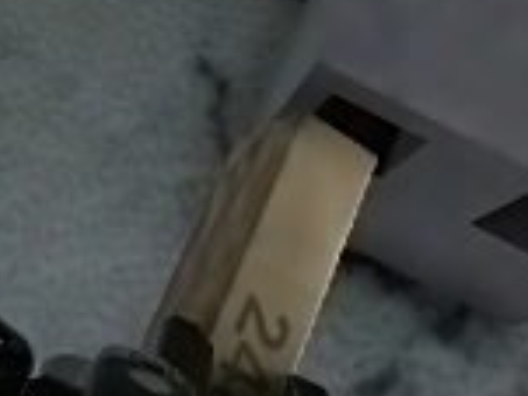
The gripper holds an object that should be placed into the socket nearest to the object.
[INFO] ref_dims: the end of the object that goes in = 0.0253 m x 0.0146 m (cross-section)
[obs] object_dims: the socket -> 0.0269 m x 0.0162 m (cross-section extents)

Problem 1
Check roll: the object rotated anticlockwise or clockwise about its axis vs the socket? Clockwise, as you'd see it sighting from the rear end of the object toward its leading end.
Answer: clockwise
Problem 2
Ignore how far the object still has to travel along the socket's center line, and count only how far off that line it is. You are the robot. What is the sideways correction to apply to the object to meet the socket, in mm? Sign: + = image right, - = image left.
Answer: +7.2 mm
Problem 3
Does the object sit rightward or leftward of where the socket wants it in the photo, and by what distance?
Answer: Leftward, 7.2 mm
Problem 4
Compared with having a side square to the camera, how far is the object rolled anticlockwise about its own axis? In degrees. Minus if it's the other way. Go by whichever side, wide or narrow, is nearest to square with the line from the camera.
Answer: -21
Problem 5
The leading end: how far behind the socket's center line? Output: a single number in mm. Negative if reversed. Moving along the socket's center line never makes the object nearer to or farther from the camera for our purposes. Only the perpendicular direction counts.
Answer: -0.5
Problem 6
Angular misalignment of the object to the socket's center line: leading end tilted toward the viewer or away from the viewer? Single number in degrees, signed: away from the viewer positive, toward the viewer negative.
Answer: 6
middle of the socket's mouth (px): (357, 138)
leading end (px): (303, 147)
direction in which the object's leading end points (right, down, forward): [0.39, -0.79, 0.48]
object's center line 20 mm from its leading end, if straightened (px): (250, 264)
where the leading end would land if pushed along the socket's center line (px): (316, 118)
